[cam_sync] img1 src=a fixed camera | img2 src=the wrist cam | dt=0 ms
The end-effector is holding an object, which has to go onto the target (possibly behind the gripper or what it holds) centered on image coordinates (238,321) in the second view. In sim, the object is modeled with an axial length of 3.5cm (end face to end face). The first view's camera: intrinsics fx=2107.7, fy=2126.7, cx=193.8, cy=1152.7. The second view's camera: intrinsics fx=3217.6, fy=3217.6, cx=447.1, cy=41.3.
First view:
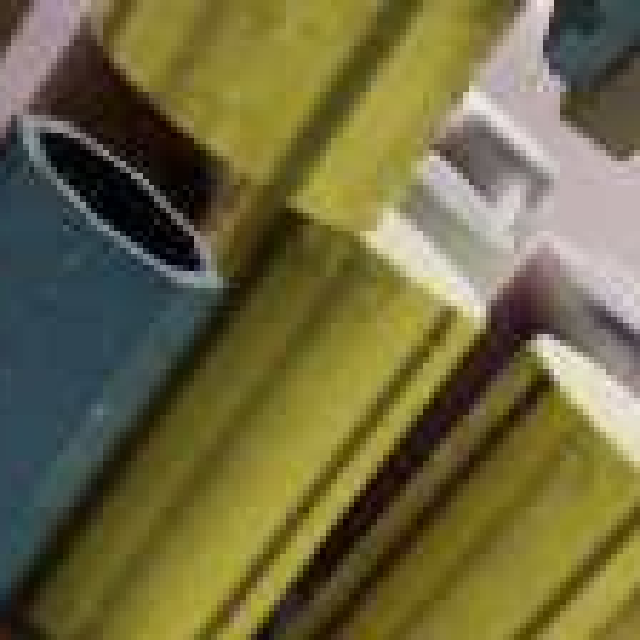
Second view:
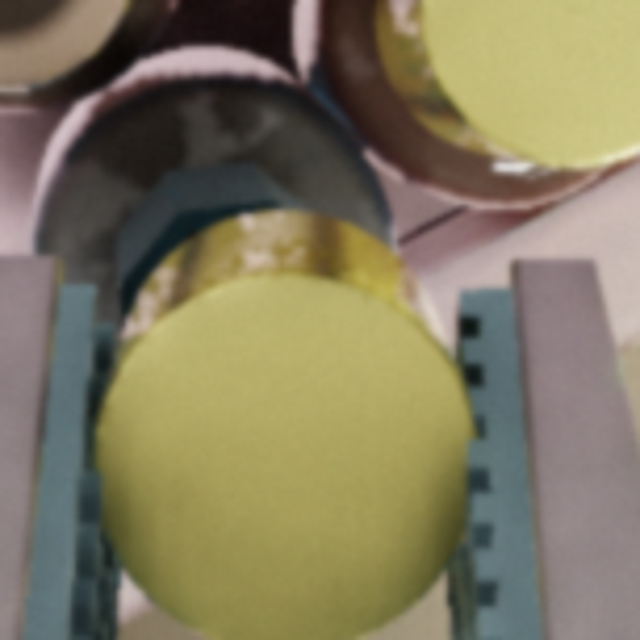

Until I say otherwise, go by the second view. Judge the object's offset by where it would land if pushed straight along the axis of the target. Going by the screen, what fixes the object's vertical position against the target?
Bring it higher
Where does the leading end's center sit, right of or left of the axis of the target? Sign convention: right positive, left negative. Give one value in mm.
2.4
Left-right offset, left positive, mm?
-2.4 mm
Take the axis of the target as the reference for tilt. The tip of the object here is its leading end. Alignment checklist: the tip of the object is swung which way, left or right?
right
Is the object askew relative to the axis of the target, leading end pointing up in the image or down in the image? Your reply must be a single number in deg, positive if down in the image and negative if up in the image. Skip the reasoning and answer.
1
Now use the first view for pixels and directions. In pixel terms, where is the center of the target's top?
[121, 201]
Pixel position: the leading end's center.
[235, 124]
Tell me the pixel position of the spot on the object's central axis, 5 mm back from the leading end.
[282, 48]
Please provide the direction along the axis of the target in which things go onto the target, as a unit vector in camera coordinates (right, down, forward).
[-0.60, 0.61, 0.52]
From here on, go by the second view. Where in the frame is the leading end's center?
[282, 373]
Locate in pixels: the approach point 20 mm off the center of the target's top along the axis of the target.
[253, 365]
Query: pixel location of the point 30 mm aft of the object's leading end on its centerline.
[285, 449]
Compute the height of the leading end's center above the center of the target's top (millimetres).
8.2 mm
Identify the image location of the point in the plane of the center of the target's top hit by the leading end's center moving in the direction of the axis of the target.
[275, 355]
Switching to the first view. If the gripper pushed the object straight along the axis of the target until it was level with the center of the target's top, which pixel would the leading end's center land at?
[155, 238]
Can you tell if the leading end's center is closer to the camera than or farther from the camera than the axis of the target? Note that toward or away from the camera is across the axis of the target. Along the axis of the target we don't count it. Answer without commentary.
closer
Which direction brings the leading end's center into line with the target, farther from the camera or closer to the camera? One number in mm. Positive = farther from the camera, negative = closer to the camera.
1.6
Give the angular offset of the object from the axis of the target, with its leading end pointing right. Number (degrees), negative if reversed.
3
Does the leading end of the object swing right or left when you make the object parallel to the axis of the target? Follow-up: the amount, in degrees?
left, 3°
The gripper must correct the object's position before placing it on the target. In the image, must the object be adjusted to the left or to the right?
To the left
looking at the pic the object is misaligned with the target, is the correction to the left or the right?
to the left
